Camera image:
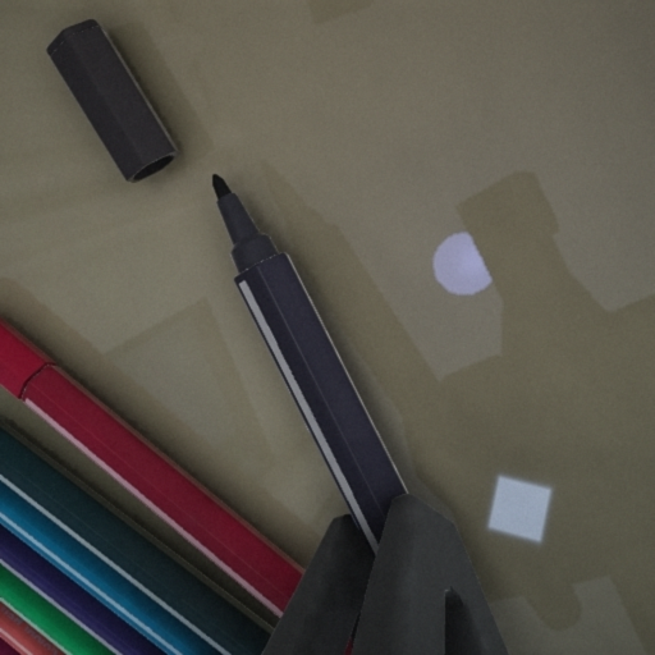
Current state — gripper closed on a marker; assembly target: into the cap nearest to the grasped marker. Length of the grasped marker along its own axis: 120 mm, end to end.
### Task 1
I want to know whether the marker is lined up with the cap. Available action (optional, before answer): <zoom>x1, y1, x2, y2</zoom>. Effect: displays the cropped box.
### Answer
<zoom>10, 10, 320, 320</zoom>
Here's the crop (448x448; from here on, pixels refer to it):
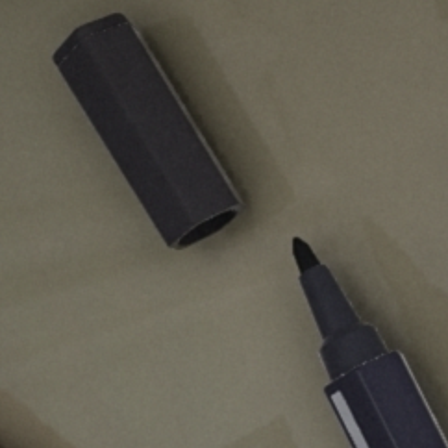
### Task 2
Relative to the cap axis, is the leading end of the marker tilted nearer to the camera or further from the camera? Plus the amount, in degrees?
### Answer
5.8° further
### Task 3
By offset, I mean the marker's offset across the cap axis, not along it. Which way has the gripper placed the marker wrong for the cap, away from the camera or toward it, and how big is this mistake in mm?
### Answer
Toward the camera, 8.7 mm.
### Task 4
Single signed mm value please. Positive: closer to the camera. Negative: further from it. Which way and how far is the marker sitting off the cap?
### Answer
8.7
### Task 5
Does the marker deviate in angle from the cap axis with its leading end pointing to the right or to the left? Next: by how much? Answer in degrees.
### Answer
4.5° right
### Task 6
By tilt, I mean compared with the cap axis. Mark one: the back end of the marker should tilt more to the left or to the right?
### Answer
right
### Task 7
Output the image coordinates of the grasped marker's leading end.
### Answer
[294, 236]
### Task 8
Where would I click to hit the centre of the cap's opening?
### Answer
[207, 227]
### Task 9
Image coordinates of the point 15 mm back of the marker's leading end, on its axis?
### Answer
[352, 350]
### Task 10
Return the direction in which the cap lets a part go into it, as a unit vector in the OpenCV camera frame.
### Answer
[-0.51, -0.85, -0.10]
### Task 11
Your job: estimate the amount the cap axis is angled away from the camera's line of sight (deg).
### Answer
78.2
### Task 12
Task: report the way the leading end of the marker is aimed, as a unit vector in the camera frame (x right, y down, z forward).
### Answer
[-0.45, -0.89, 0.01]
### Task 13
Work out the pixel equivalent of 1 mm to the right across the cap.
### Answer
8.1
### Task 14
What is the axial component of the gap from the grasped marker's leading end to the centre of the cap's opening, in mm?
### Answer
7.6
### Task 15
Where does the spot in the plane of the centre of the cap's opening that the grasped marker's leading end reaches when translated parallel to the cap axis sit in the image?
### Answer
[259, 179]
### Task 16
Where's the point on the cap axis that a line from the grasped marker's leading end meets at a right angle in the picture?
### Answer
[240, 281]
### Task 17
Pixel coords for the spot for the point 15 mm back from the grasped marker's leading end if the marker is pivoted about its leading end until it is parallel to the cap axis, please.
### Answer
[361, 347]
